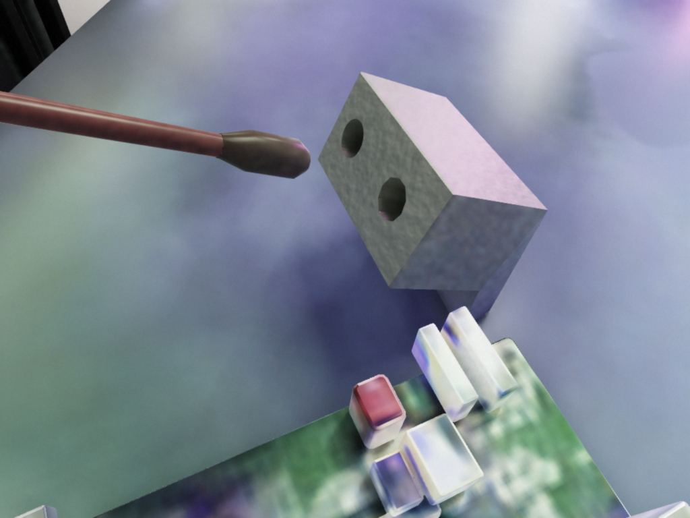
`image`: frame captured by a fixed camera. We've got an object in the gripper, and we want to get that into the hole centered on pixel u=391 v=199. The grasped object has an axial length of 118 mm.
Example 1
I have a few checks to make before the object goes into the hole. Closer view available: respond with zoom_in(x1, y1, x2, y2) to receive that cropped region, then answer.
zoom_in(150, 40, 530, 420)
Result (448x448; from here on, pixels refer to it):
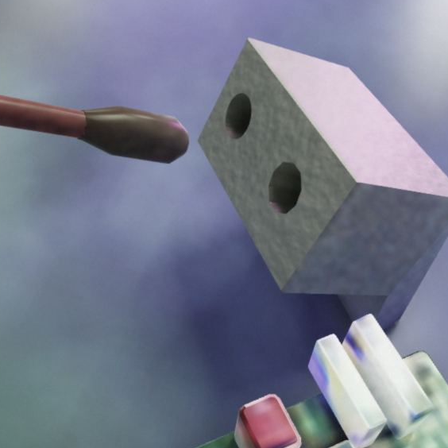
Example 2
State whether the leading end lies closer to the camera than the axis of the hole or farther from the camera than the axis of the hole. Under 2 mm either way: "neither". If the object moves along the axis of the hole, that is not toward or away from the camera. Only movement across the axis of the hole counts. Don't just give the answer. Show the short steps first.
Leading end at (182, 142), hole at (284, 187)
Gap along the axis ≈ 32.4 mm
Pushed straight in, it lands at (312, 165)
Its miss has a component of 23.6 px closer to the camera
Scale that way ≈ 2.84 px/mm
Offset = 23.6 / 2.84 = 8.3 mm
Final answer: Closer
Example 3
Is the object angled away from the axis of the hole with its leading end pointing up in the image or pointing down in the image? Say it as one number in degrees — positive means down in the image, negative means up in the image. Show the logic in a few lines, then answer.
Leading end at (182, 142)
20 mm back along its center line: (80, 124)
If it were straight, that would be at (81, 125)
The difference has a component of 0.1 px up in the image
At about 5.92 px/mm, that's 0.1 / 5.92 = 0.0 mm
Its back end leans asin(0.0 / 20) = 0° that way
Final answer: 0
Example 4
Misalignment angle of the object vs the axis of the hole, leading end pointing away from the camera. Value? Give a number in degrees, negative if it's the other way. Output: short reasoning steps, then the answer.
If it were straight, the object would be seen about 61° from end-on
It's seen about 62° from end-on
Its back end leans 62 - 61 = 1° farther from the camera, so its leading end points closer to the camera
Final answer: -1
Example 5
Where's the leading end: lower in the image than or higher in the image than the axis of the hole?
Higher
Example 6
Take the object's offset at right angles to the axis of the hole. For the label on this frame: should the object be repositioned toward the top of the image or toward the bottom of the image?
Bottom
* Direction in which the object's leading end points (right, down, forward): [0.83, 0.05, 0.55]
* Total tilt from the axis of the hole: 1°
